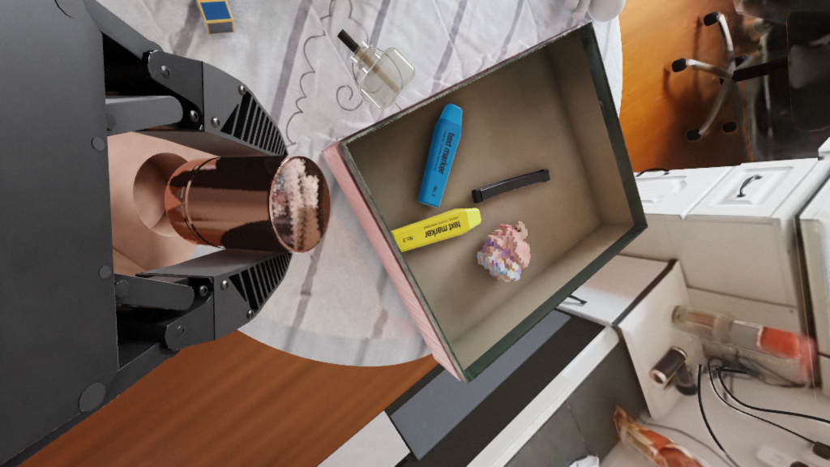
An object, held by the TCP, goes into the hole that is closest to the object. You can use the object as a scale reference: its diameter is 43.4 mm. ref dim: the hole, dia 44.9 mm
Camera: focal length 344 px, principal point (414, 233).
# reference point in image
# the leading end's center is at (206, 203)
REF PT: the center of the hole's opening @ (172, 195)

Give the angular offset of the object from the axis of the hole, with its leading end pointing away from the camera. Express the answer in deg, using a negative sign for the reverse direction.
11

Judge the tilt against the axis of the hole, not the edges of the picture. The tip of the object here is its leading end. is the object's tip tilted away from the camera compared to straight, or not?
yes

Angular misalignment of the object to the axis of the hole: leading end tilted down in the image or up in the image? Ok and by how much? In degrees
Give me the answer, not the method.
Down, 1°

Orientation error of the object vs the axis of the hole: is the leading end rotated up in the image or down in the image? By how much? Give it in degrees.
Down, 1°

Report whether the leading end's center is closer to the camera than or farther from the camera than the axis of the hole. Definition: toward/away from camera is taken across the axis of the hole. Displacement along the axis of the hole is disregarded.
Closer

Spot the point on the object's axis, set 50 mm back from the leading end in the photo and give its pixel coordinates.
(291, 204)

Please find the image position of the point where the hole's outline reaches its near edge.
(132, 193)

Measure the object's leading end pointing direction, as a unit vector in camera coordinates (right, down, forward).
[-0.95, -0.04, 0.32]

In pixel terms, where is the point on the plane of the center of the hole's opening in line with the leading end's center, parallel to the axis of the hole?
(149, 200)
